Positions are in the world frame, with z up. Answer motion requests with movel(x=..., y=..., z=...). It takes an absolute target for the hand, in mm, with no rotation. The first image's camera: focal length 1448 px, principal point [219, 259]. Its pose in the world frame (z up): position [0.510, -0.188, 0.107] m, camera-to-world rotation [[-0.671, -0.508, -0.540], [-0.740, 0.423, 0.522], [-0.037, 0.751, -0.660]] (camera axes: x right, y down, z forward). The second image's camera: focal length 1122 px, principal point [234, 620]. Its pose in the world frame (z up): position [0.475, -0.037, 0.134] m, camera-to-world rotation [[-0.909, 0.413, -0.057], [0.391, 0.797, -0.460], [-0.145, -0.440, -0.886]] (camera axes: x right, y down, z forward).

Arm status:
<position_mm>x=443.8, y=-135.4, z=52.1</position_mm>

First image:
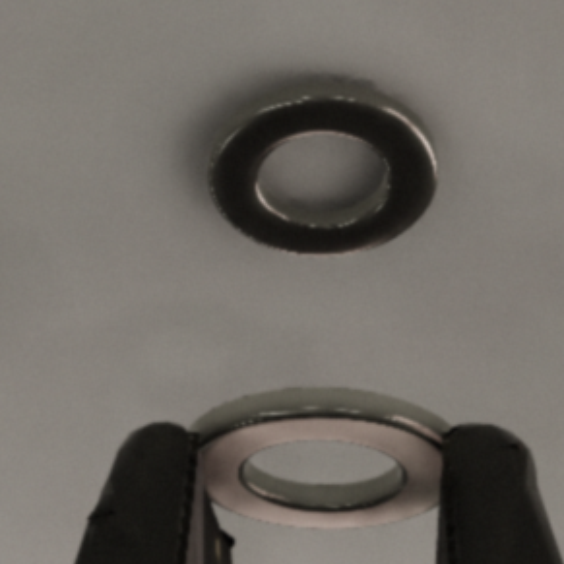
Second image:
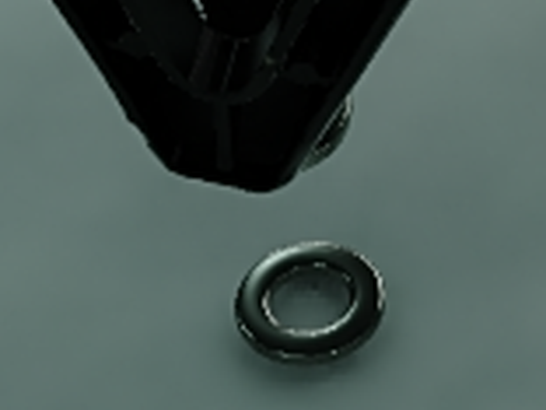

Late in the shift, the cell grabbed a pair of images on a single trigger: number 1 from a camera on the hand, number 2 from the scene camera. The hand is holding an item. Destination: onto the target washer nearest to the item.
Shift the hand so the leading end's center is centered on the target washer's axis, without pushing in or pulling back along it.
movel(x=441.5, y=-133.9, z=52.1)
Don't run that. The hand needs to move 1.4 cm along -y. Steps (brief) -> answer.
Now at x=443.8, y=-135.4, z=52.1
Move by x=0.0, y=-14.0, z=0.0
x: 443.8 + 0.0 = 443.8
y: -135.4 - 14.0 = -149.4
z: 52.1 + 0.0 = 52.1
=> movel(x=443.8, y=-149.4, z=52.1)
